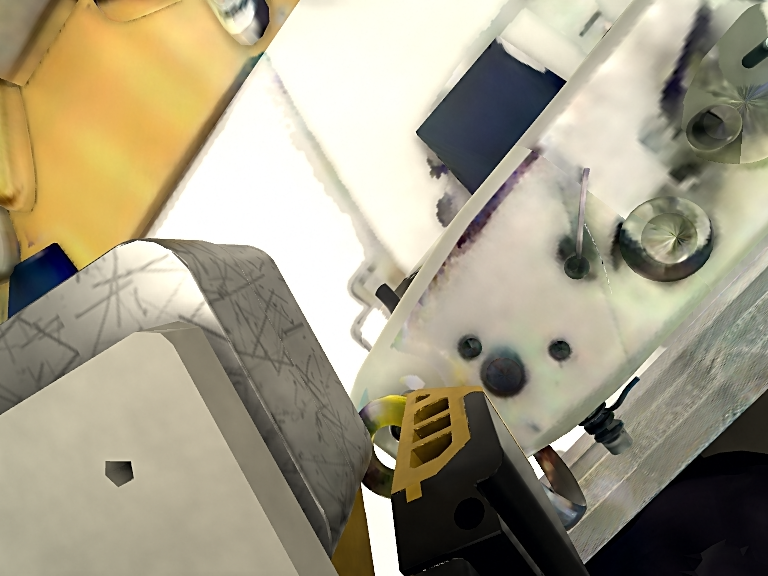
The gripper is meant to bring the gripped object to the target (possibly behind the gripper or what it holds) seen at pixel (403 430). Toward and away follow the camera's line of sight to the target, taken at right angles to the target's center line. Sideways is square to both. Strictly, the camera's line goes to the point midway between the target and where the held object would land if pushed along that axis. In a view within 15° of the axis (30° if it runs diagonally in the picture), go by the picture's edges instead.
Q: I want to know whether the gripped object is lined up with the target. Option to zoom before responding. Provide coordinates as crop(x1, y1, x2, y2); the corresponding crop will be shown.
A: crop(340, 370, 500, 530)
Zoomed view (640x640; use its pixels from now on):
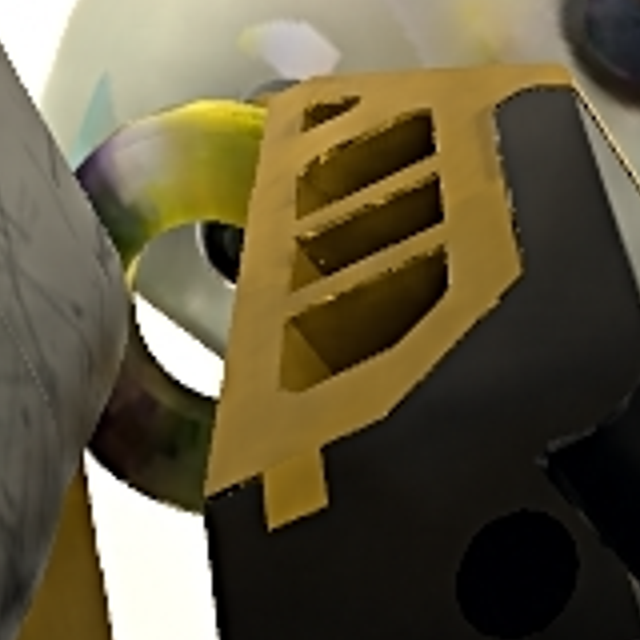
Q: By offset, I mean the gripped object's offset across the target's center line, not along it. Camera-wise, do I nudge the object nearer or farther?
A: nearer
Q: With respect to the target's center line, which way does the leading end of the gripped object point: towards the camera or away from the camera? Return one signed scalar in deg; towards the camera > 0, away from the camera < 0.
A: 0
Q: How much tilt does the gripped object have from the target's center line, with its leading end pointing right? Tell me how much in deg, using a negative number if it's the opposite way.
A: 0
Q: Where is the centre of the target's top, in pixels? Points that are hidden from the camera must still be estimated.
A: (252, 242)
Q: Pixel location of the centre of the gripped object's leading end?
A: (222, 299)
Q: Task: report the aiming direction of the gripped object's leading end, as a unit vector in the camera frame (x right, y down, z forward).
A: [0.21, -0.03, 0.98]
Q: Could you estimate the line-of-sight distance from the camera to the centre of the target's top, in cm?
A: 17.9 cm
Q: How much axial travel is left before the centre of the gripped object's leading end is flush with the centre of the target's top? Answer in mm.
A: 9 mm
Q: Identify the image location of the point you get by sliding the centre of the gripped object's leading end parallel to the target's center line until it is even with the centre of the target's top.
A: (239, 264)
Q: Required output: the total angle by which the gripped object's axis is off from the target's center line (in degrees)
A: 0
